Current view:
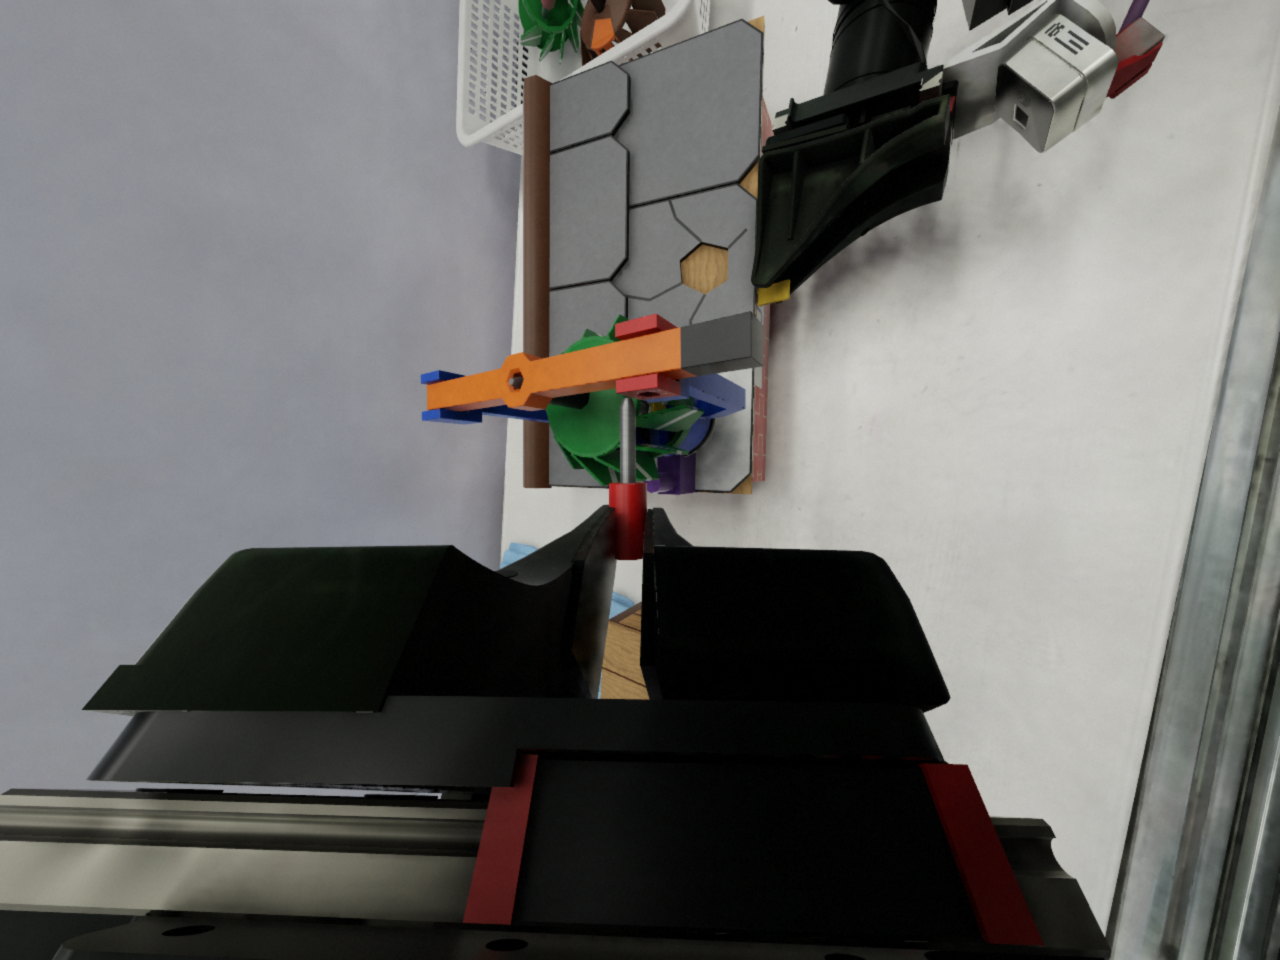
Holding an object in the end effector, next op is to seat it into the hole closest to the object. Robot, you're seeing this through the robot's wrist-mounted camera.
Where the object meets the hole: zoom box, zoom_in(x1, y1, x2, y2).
zoom_in(590, 370, 690, 470)
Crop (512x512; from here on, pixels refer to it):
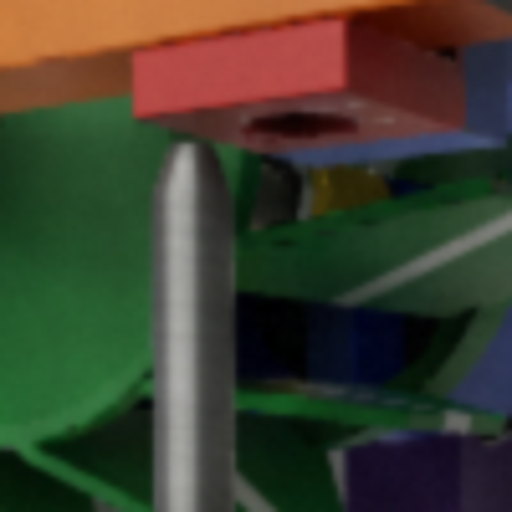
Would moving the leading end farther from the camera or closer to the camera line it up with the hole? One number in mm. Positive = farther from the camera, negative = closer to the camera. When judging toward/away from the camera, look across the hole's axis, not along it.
1.1
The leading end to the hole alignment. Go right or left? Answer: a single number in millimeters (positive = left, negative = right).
-8.0
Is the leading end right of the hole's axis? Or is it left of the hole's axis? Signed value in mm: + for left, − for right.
8.0
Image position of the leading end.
[192, 143]
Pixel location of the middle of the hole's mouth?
[300, 124]
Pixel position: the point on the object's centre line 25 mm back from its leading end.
[194, 483]
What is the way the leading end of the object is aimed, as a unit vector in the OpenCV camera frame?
[-0.01, -1.00, -0.04]
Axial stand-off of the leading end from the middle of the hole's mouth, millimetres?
1.5 mm
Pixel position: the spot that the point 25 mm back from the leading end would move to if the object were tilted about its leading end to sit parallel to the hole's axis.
[196, 483]
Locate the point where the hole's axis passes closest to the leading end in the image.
[300, 145]
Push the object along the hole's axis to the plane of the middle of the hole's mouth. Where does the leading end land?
[191, 123]
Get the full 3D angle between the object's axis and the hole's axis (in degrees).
0.3°
